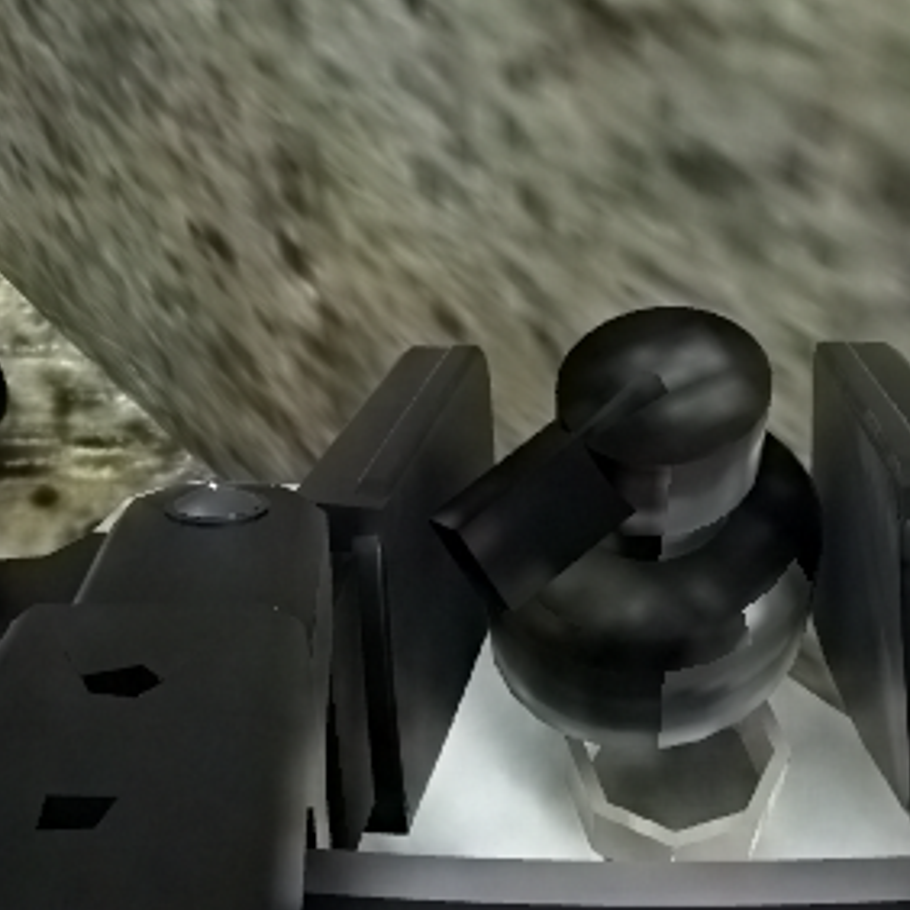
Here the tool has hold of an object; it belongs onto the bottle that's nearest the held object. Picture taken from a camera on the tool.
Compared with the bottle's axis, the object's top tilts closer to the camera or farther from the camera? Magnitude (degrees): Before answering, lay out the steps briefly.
If it were straight, the object would be seen about 31° from end-on
It's seen about 31° from end-on
Its top leans 31 - 31 = 0°
So: 0°

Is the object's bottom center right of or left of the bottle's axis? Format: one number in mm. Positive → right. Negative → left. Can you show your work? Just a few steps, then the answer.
Bottom at (648, 618), bottle at (678, 745)
Gap along the axis ≈ 19.1 mm
Pushed straight on, it lands at (637, 725)
Its miss has a component of 42.9 px left
Scale that way ≈ 11.33 px/mm
Offset = 42.9 / 11.33 = 3.8 mm
So: -3.8

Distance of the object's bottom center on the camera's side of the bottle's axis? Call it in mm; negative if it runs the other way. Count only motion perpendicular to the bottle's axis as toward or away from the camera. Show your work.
Bottom at (648, 618), bottle at (678, 745)
Gap along the axis ≈ 19.1 mm
Pushed straight on, it lands at (637, 725)
Its miss has a component of 15.7 px farther from the camera
Scale that way ≈ 9.82 px/mm
Offset = 15.7 / 9.82 = 1.6 mm
So: -1.6
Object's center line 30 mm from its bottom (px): (663, 383)
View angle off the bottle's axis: 26°
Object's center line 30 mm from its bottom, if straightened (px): (671, 382)
